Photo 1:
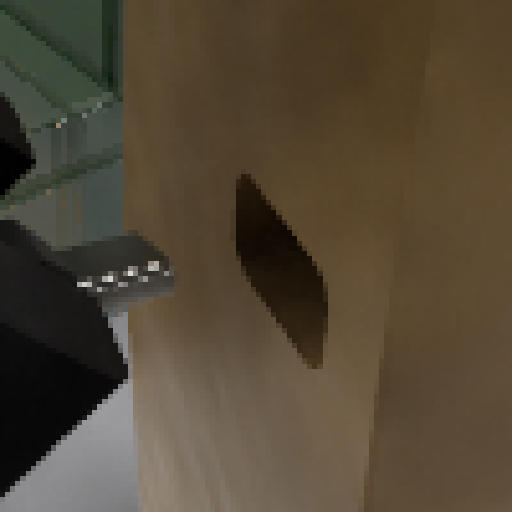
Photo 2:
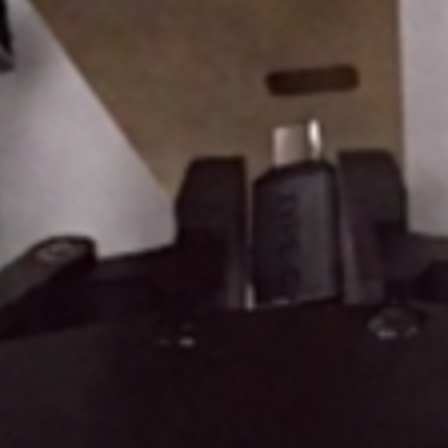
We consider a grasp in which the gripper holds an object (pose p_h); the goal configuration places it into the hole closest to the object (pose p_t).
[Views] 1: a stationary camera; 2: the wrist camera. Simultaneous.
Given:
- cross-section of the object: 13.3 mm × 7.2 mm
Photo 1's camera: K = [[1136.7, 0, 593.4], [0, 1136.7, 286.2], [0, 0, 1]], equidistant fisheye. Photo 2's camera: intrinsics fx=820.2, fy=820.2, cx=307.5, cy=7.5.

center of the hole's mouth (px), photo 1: (276, 268)
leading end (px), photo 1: (156, 260)
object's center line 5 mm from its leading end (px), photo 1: (85, 278)
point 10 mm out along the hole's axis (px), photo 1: (137, 303)
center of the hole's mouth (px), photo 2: (312, 81)
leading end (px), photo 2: (296, 125)
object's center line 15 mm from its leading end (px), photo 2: (300, 224)
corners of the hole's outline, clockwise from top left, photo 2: (261, 72), (357, 63), (361, 90), (269, 98)
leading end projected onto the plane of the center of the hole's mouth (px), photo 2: (294, 80)
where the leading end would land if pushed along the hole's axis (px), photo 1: (261, 236)
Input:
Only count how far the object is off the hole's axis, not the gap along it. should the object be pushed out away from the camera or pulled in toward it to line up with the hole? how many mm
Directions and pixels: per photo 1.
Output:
pulled in toward the camera, 1 mm
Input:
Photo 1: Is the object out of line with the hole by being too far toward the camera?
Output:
No
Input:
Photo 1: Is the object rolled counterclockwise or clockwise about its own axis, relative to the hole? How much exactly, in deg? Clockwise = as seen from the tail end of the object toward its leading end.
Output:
19 deg counterclockwise
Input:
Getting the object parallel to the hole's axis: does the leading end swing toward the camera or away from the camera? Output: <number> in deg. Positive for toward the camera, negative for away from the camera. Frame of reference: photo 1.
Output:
0
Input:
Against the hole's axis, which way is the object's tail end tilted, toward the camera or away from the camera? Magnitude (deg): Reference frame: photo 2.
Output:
0 deg
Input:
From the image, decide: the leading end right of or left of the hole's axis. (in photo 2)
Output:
left
